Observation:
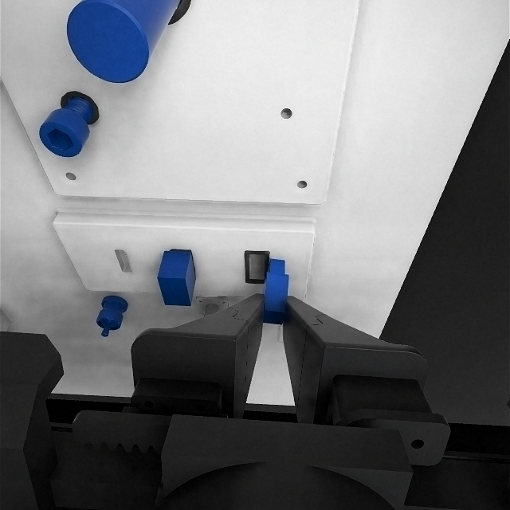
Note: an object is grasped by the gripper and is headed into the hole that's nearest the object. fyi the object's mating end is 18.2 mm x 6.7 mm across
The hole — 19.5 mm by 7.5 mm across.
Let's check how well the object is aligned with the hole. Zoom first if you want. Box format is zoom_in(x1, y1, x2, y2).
zoom_in(220, 220, 340, 340)
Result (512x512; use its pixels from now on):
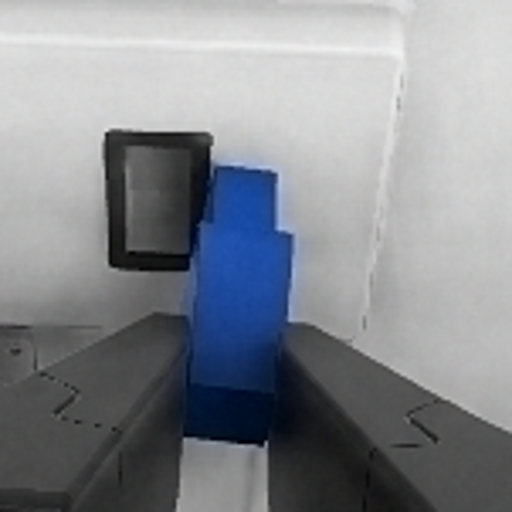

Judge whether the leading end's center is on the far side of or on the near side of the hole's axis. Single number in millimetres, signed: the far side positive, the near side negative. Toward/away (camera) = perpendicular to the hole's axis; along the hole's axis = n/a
0

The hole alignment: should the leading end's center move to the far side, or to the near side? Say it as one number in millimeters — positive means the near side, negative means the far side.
0

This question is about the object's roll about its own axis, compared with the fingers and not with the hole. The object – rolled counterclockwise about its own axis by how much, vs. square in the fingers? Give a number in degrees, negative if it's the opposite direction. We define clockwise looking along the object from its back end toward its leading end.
-6

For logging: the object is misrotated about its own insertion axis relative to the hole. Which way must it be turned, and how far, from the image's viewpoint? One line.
counterclockwise 7 degrees

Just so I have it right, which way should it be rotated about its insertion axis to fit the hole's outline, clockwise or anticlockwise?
Anticlockwise

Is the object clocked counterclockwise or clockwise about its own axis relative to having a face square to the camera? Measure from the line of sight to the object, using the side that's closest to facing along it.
clockwise
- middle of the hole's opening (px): (157, 204)
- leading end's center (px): (232, 222)
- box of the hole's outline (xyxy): [123, 145, 192, 259]
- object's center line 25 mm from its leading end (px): (227, 409)
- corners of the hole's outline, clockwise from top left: (123, 145), (192, 148), (189, 259), (124, 257)
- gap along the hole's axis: 2 mm
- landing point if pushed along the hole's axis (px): (232, 206)
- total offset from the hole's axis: 8 mm
